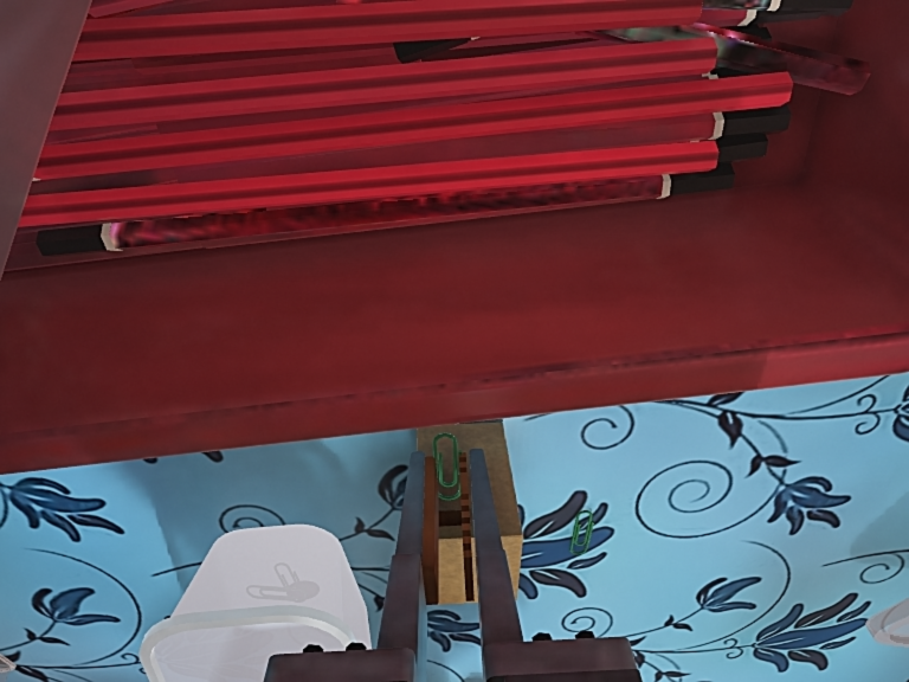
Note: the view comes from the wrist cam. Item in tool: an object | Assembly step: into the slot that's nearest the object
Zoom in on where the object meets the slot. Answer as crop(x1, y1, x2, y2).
crop(380, 390, 520, 530)
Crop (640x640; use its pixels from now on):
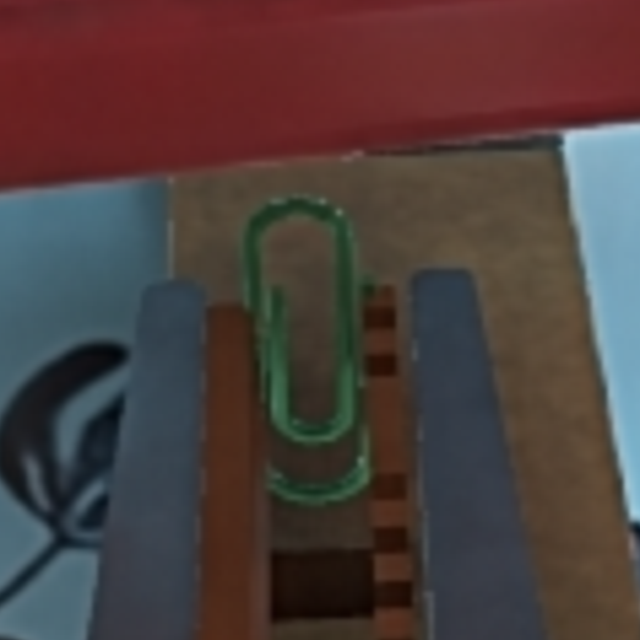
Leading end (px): (315, 500)
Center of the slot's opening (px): (322, 584)
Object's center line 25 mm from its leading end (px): (309, 247)
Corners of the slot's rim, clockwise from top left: (226, 554), (413, 546), (420, 614), (228, 623)
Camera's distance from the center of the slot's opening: 19.1 cm
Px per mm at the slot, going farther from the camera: 12.0
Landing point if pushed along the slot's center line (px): (315, 561)
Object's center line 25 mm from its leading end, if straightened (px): (312, 228)
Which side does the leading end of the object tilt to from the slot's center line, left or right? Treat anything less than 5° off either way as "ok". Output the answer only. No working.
ok
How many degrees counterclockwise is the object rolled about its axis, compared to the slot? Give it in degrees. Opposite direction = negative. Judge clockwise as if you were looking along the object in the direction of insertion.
-3
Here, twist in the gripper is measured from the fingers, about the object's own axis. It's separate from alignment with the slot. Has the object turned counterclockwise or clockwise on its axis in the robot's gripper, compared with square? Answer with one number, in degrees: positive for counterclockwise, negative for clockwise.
-1
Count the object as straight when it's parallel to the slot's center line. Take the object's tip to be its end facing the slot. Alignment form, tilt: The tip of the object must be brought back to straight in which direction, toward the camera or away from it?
The tip must be brought back 4° toward the camera.
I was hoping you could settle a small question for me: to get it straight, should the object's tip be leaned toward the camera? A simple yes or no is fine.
Yes
